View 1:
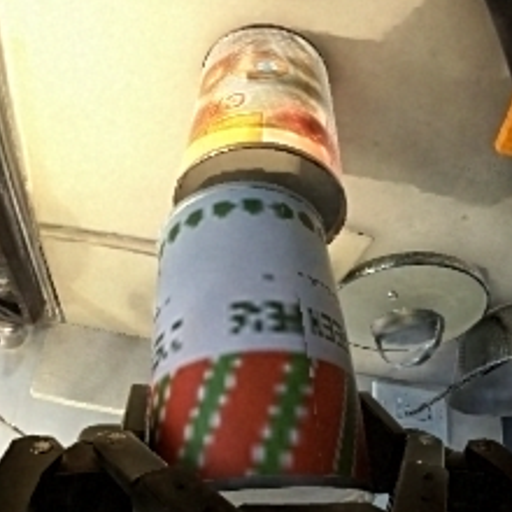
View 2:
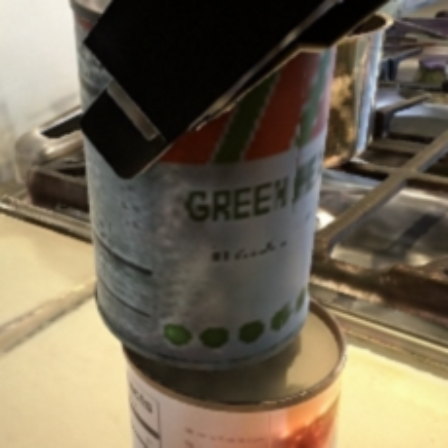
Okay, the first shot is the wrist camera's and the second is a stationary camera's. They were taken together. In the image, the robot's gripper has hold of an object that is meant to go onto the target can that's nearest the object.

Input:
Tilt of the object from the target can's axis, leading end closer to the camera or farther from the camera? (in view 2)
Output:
Farther
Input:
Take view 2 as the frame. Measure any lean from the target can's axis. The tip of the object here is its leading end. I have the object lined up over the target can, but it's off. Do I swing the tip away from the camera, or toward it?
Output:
Toward the camera.
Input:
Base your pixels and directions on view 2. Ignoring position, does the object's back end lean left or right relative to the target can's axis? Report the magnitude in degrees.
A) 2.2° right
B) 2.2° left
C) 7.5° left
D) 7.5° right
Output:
A
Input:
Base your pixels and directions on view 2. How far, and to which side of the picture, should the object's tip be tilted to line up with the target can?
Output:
2.2° to the right
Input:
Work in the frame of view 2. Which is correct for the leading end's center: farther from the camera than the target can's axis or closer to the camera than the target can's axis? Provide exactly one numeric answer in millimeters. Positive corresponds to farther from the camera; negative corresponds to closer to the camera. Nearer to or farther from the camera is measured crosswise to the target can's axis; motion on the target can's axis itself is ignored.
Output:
12.0
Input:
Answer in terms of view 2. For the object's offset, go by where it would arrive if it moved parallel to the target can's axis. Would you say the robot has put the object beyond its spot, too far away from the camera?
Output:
Yes
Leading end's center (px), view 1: (242, 246)
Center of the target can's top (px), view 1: (259, 213)
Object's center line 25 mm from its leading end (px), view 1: (245, 291)
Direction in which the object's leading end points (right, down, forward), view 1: [0.03, -0.82, 0.57]
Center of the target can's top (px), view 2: (229, 330)
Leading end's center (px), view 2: (198, 291)
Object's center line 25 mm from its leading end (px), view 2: (198, 235)
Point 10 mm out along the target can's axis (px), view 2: (228, 305)
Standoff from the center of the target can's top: 8.1 mm
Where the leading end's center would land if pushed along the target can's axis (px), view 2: (198, 310)
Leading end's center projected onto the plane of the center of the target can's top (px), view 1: (243, 232)
